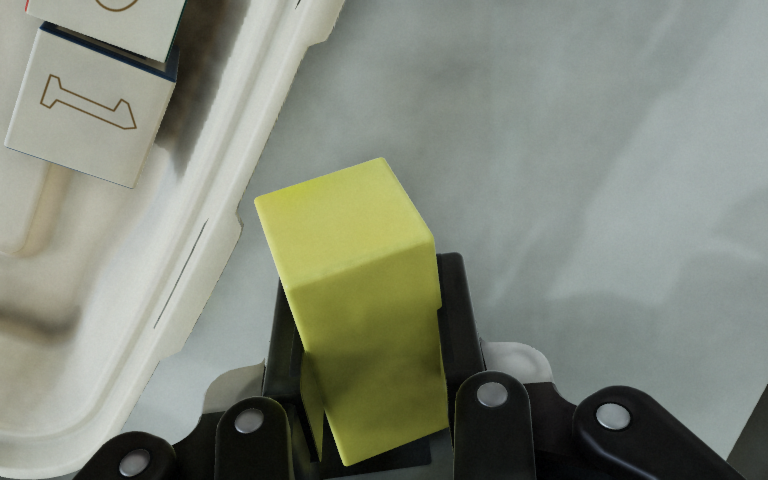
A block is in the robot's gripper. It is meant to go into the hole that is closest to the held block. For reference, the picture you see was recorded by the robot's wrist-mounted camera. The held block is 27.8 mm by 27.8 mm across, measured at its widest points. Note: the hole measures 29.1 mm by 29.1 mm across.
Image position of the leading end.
(382, 400)
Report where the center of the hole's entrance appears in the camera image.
(365, 419)
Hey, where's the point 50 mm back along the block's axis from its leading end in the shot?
(347, 254)
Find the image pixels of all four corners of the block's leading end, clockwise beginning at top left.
(313, 377), (414, 340), (457, 425), (344, 469)
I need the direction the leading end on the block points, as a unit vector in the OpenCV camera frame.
[0.13, 0.73, 0.67]
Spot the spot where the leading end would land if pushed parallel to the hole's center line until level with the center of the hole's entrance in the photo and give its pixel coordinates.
(384, 409)
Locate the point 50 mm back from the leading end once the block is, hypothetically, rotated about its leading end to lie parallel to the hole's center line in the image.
(348, 251)
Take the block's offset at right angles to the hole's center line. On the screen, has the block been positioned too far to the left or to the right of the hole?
It has been positioned too far to the right.
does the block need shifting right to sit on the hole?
no
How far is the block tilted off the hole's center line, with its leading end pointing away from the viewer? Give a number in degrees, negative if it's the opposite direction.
1
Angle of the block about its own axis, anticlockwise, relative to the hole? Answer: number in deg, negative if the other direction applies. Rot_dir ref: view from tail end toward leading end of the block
15
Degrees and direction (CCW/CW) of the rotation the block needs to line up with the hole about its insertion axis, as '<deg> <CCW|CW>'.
15 CW
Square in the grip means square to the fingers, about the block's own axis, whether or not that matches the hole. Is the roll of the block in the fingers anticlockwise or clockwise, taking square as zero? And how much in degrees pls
anticlockwise, 17°
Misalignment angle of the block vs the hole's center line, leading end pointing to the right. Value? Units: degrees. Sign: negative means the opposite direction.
0
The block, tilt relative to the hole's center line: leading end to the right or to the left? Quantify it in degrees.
0°
